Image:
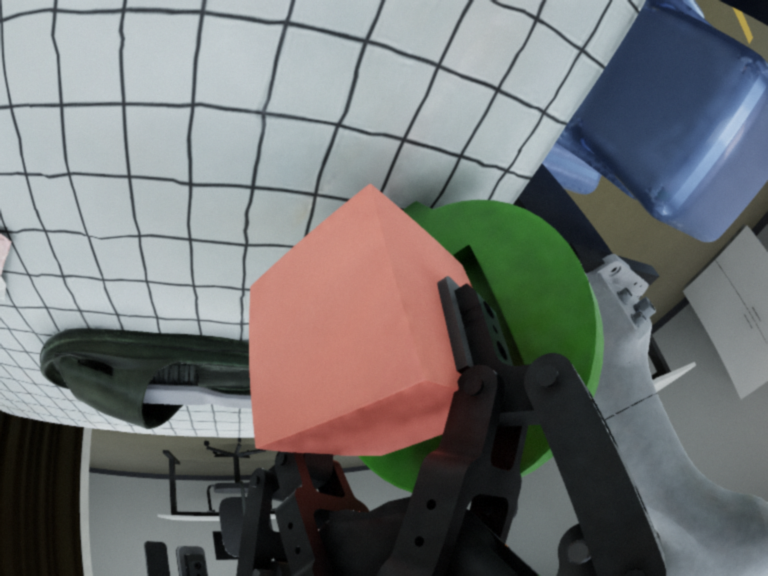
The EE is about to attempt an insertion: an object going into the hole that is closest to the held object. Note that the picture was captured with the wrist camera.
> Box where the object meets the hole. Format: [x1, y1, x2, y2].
[190, 166, 600, 576]
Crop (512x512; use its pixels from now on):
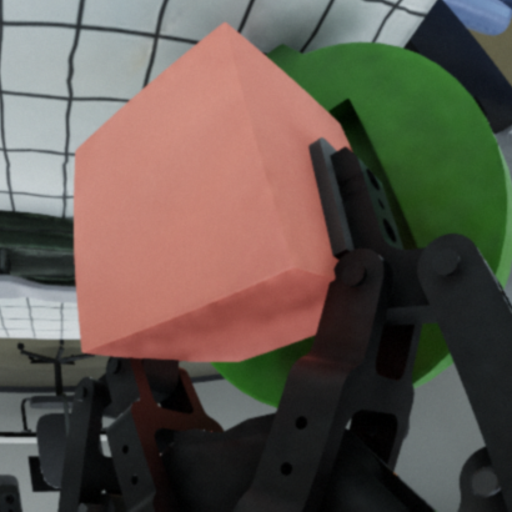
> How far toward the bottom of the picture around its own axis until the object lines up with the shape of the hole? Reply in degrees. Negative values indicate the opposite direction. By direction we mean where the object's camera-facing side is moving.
-1
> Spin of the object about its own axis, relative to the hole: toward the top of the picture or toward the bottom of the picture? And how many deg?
down, 1°
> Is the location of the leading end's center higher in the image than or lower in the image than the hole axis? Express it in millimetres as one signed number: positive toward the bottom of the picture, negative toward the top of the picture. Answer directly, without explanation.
12.8
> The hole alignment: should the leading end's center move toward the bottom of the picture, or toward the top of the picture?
up
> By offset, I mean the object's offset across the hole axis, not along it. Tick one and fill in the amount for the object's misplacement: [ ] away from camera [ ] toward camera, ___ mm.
Toward camera, 9.4 mm
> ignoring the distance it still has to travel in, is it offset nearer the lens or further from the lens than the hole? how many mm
nearer the lens, 9.4 mm
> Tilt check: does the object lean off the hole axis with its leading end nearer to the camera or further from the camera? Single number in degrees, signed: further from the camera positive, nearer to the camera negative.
1
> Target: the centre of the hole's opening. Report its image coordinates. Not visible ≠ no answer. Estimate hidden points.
[305, 213]
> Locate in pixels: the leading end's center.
[292, 244]
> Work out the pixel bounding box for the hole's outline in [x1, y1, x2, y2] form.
[223, 96, 421, 330]
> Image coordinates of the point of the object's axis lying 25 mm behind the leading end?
[250, 229]
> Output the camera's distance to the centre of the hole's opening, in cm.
17.9 cm
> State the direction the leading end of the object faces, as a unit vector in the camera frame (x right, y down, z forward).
[0.62, 0.35, 0.70]
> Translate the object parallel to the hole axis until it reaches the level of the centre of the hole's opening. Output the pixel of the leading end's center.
[312, 250]
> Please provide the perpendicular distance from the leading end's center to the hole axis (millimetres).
15.9 mm
